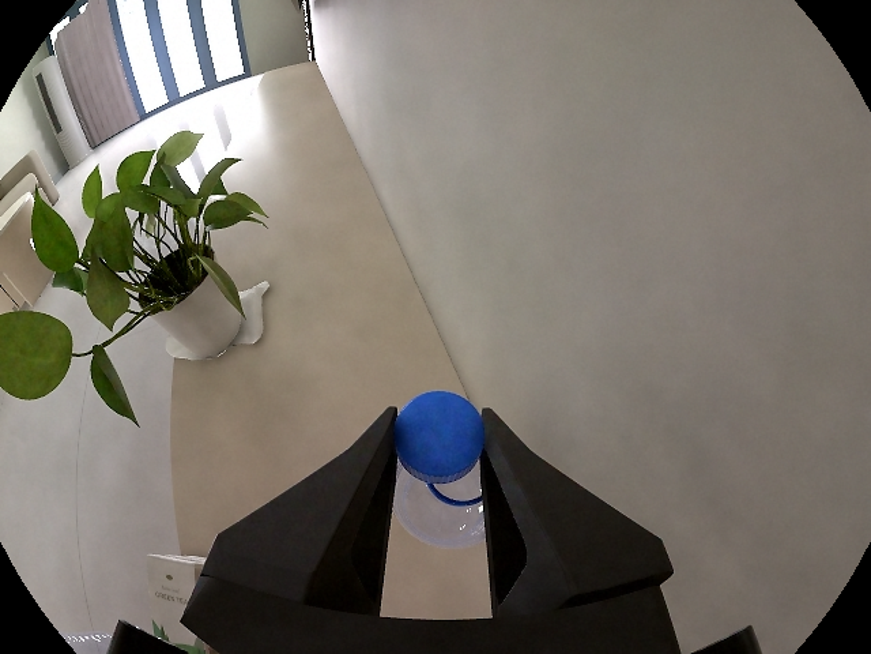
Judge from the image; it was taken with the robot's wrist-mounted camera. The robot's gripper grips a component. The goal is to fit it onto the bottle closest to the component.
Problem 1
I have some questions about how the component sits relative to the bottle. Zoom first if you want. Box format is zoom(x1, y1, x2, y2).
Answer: zoom(320, 300, 550, 530)
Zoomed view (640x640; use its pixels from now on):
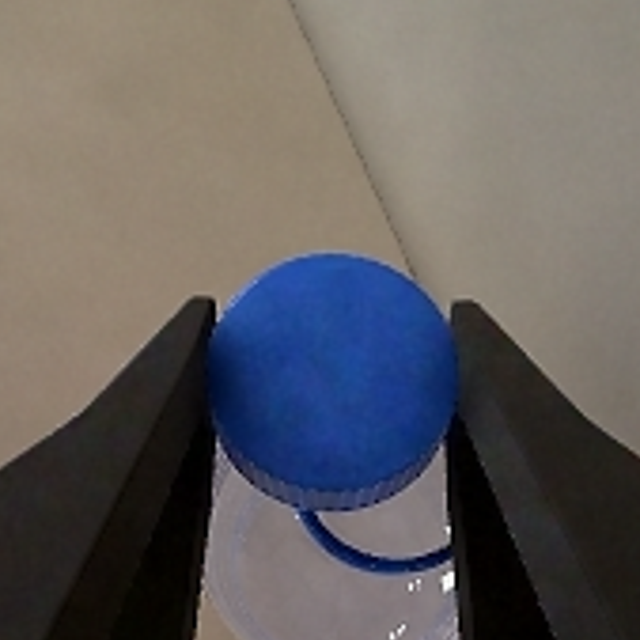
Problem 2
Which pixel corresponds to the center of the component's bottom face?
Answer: (330, 395)
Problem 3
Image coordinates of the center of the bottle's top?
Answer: (405, 452)
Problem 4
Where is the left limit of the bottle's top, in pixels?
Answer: (304, 452)
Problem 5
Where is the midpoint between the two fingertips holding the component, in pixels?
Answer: (332, 336)
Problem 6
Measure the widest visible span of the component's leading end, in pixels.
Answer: 240 px
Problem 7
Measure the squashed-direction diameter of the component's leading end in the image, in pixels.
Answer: 226 px
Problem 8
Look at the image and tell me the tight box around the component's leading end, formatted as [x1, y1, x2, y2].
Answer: [210, 285, 450, 513]
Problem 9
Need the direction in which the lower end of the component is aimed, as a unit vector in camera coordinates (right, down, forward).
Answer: [-0.01, 0.58, 0.82]
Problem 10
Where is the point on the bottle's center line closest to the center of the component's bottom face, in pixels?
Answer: (411, 441)
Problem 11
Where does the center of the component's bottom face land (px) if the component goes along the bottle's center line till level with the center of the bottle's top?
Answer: (329, 408)
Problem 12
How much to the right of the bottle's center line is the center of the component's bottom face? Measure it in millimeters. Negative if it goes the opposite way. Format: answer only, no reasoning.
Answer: -10
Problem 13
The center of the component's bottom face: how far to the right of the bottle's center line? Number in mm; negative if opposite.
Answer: -10
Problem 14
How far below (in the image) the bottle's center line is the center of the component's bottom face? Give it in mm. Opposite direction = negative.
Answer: -6
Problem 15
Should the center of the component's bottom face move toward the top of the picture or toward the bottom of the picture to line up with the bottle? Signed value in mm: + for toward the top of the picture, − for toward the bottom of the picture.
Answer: -6
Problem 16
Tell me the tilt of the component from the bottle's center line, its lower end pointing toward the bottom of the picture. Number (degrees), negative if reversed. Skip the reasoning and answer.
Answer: -0.2
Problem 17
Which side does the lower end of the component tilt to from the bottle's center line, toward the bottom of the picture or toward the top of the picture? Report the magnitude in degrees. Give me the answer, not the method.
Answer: Up, 0.2 degrees
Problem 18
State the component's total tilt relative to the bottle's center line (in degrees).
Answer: 0.6 degrees
